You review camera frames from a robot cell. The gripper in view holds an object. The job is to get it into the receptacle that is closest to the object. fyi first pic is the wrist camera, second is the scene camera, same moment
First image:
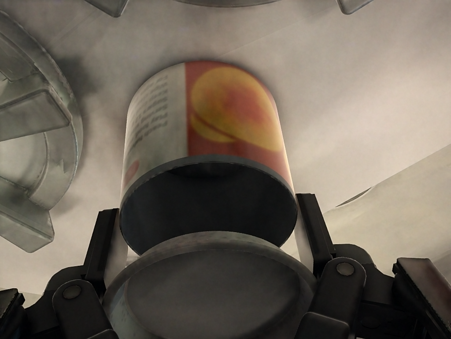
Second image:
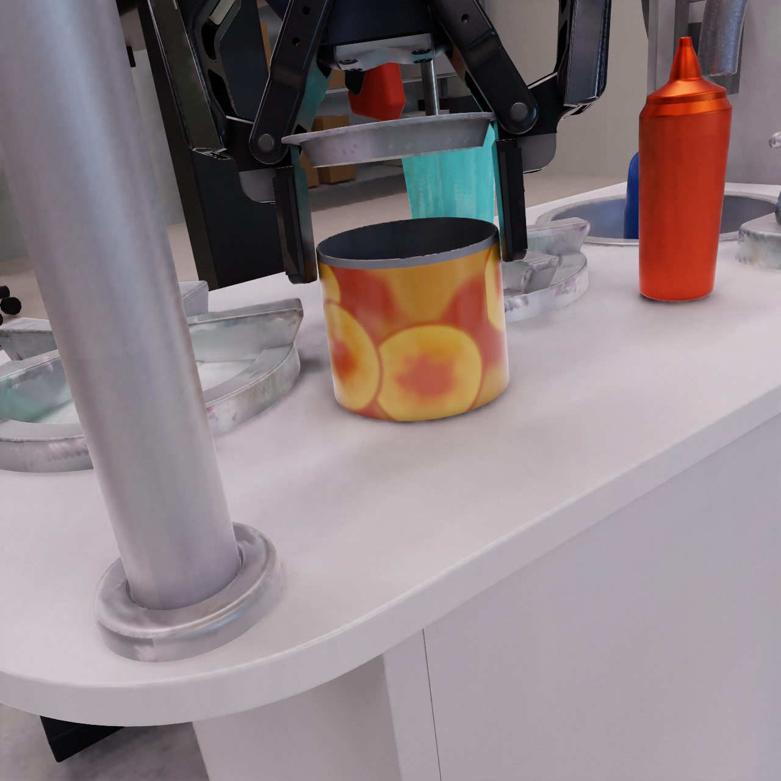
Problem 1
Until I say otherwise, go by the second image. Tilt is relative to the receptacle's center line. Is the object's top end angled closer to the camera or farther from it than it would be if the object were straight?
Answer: It's angled farther from the camera.
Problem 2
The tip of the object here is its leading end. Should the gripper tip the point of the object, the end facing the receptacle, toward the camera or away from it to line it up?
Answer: Away from it
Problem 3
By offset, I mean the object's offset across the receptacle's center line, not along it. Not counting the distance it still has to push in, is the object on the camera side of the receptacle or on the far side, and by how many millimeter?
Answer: On the camera side, 1.2 mm.
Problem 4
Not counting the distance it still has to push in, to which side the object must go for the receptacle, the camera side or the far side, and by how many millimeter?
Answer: To the far side, 1.2 mm.
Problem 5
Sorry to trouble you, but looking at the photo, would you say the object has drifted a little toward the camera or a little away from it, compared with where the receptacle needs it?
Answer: toward
